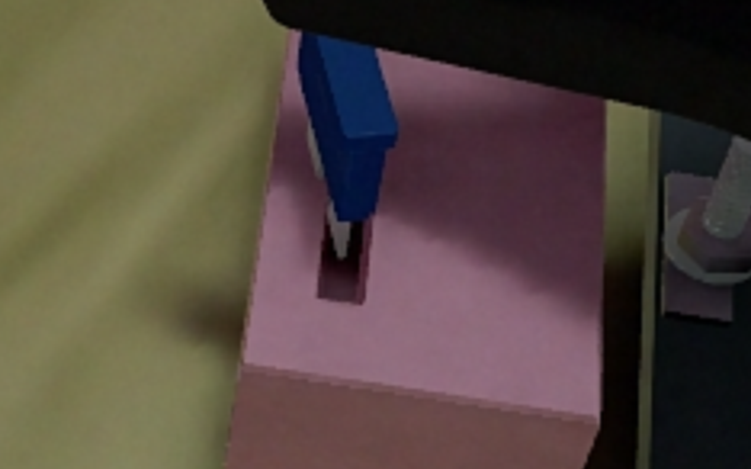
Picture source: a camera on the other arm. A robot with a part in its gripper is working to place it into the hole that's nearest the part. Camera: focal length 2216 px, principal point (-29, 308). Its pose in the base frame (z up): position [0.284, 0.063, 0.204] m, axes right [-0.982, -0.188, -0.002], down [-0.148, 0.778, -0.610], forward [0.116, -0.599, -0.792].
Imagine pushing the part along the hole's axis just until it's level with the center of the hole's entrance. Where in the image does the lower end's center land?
(325, 198)
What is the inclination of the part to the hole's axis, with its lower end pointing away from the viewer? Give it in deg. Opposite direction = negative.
0
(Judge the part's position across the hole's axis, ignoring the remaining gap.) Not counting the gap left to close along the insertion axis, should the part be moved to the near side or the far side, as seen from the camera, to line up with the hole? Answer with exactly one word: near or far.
near
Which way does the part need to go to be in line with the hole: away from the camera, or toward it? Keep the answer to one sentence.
It needs to go toward the camera.
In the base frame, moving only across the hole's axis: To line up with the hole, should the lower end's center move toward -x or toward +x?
-x
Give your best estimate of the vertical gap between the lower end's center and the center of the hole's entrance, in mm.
0.1
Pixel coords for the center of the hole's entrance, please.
(349, 217)
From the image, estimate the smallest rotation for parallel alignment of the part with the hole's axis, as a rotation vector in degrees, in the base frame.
[0, -1, 0]
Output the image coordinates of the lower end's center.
(325, 197)
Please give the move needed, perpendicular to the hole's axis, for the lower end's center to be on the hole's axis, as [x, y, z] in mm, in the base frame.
[-2.3, 1.8, 0.0]
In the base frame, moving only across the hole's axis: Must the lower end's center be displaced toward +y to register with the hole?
yes
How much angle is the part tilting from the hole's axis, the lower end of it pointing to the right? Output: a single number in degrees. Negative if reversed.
1
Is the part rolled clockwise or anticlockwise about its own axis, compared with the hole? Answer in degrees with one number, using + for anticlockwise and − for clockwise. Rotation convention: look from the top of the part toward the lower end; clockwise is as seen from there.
17
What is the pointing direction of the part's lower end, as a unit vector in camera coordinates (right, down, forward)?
[0.02, 0.61, 0.79]
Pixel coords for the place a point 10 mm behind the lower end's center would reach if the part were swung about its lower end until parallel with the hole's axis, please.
(340, 119)
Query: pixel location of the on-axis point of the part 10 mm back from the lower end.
(337, 118)
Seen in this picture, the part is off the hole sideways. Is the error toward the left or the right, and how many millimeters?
Toward the left, 2.4 mm
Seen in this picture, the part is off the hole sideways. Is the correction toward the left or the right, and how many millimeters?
Toward the right, 2.4 mm
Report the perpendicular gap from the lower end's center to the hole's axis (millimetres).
2.9
